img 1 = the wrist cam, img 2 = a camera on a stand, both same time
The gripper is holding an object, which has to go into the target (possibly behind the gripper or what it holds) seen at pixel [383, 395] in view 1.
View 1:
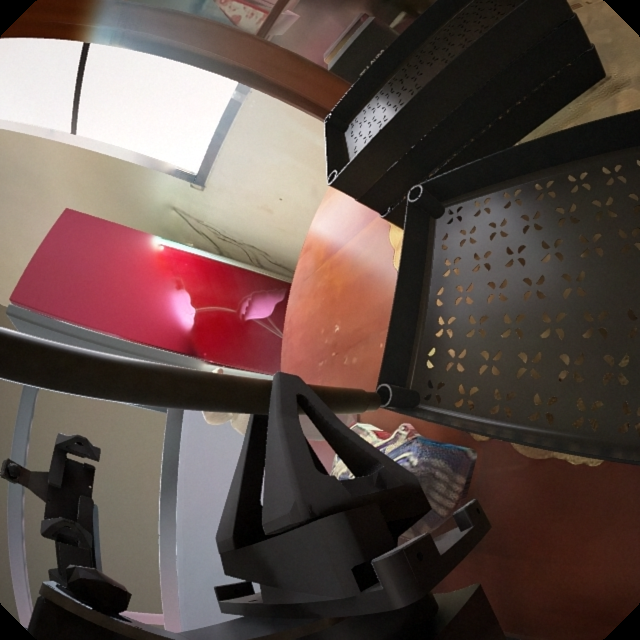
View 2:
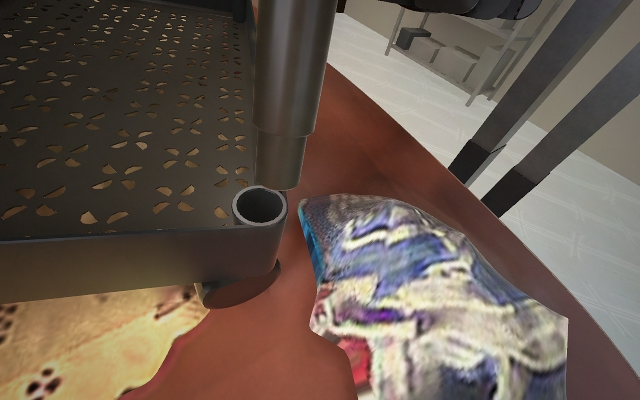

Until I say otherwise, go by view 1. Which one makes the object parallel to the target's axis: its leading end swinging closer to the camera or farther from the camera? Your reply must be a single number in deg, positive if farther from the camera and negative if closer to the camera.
-14

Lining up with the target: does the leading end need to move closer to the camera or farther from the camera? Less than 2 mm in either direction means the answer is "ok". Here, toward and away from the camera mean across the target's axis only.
ok

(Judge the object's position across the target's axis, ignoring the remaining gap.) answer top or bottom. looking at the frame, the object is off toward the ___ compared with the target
bottom

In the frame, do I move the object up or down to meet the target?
up

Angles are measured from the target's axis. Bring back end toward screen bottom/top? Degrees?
Toward screen top, 4°

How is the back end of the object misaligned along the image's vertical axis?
Tilted down
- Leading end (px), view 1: (373, 401)
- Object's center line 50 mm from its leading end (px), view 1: (324, 400)
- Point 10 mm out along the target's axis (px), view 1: (372, 394)
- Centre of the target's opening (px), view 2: (260, 204)
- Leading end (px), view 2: (277, 179)
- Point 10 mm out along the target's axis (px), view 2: (261, 182)
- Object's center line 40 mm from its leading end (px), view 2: (295, 26)
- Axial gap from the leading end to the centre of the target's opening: 9.6 mm
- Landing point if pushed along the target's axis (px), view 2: (274, 200)
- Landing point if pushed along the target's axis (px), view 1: (383, 402)
